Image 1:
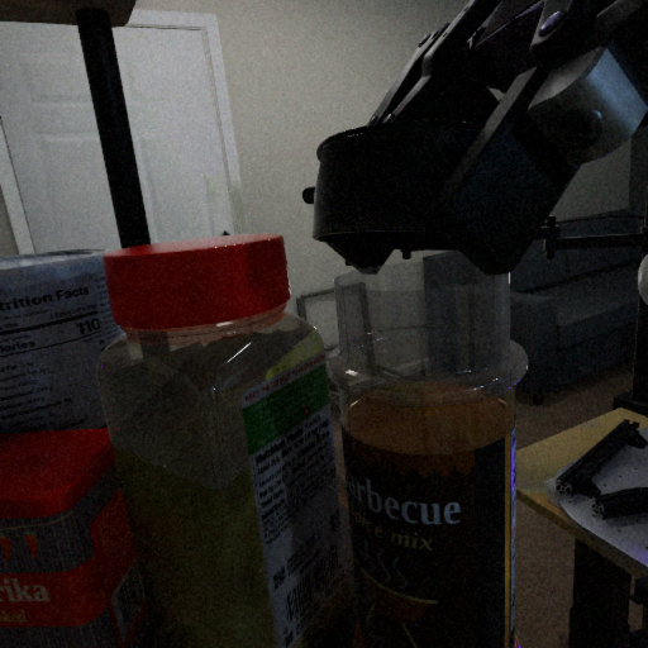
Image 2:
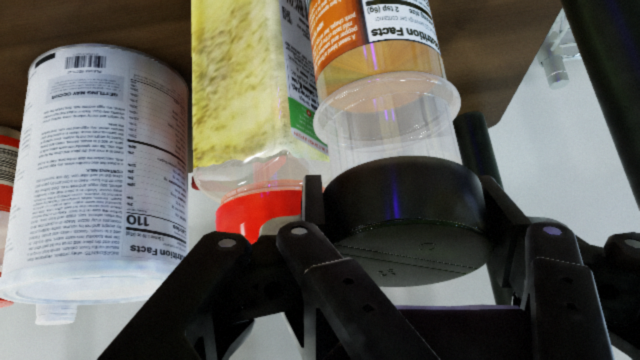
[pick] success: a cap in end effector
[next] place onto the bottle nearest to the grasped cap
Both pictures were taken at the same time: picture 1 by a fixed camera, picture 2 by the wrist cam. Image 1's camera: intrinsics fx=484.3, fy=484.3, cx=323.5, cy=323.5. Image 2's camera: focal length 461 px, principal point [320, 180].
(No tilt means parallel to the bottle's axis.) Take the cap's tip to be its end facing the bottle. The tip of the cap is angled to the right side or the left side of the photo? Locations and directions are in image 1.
It is angled to the left side.
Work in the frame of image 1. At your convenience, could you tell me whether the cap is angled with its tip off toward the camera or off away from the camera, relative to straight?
Toward
